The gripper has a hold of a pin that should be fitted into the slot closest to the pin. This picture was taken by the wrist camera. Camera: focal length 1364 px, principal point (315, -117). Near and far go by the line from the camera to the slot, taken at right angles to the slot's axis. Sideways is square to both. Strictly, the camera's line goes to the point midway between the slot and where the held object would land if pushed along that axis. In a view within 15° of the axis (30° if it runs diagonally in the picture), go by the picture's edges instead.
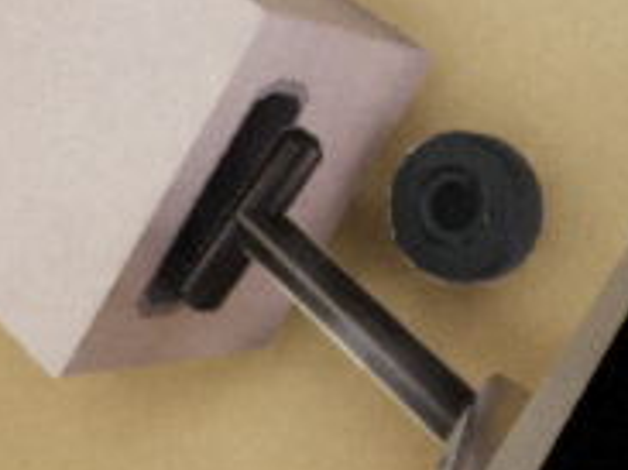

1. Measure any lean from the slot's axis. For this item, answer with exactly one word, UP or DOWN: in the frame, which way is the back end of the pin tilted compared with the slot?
DOWN

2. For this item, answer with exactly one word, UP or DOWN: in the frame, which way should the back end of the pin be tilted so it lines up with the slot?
UP

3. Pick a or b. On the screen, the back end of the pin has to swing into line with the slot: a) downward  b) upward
b

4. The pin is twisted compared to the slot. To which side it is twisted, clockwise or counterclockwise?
Clockwise

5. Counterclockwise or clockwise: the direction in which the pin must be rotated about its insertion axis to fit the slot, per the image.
counterclockwise

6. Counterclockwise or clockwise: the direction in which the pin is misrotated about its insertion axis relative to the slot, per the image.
clockwise

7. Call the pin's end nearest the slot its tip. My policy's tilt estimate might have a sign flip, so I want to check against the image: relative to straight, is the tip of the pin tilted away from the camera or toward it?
The tip is tilted away from the camera.

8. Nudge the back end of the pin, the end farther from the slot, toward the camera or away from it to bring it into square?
Away from it
